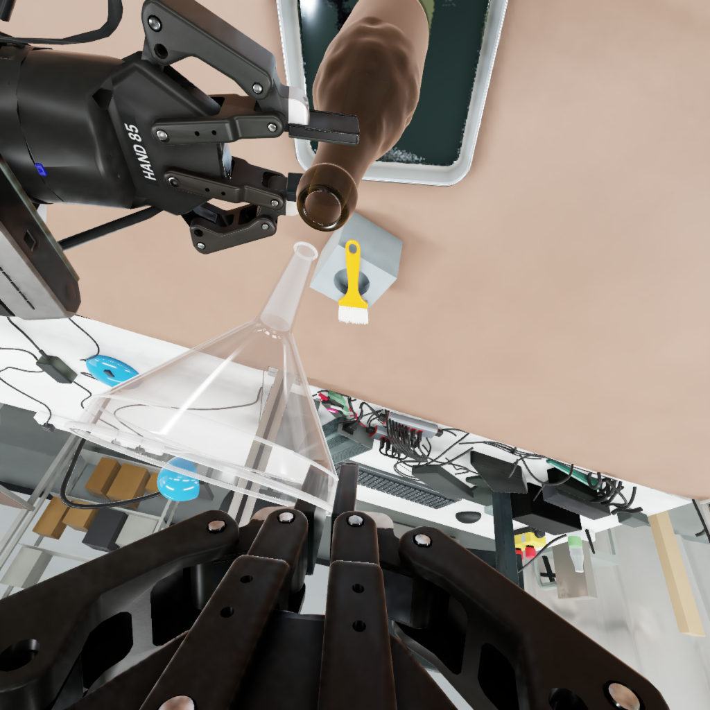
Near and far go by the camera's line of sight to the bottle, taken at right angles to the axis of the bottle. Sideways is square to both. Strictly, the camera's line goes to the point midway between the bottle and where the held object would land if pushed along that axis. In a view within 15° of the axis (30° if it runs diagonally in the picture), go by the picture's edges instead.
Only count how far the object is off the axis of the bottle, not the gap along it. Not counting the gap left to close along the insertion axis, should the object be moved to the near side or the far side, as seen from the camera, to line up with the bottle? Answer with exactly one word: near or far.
near

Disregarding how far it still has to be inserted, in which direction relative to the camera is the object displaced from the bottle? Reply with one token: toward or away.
away

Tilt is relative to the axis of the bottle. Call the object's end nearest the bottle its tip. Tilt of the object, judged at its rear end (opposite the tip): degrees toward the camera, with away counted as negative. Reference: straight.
-13°

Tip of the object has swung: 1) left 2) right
2

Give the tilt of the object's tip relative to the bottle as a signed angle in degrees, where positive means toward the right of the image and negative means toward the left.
+2°
